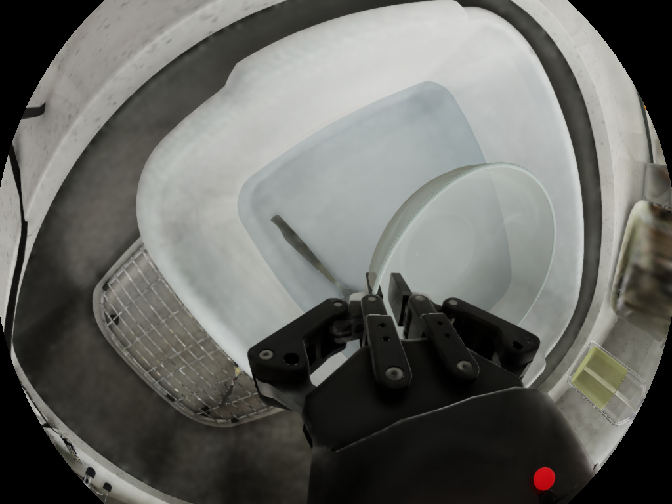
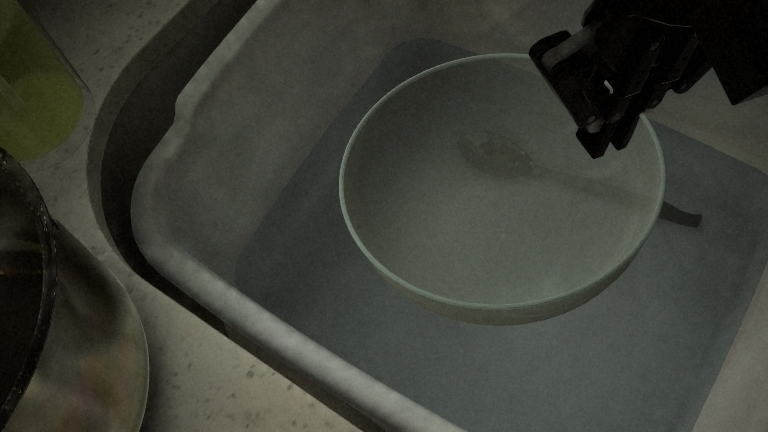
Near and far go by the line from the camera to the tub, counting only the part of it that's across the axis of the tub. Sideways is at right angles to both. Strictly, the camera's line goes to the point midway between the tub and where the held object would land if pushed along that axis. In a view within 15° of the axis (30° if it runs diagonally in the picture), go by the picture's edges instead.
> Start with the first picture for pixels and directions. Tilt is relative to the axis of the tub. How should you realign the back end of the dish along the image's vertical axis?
Tilt it up

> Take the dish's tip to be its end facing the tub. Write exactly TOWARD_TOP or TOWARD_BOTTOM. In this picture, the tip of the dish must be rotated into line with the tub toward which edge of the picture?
TOWARD_BOTTOM

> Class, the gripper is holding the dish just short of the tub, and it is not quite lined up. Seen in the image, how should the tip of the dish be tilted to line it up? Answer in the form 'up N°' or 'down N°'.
down 7°

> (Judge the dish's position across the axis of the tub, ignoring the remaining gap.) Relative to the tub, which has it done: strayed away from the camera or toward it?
away

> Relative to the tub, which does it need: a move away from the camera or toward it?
toward

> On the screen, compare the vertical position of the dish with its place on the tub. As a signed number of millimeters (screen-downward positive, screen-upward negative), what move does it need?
+12 mm
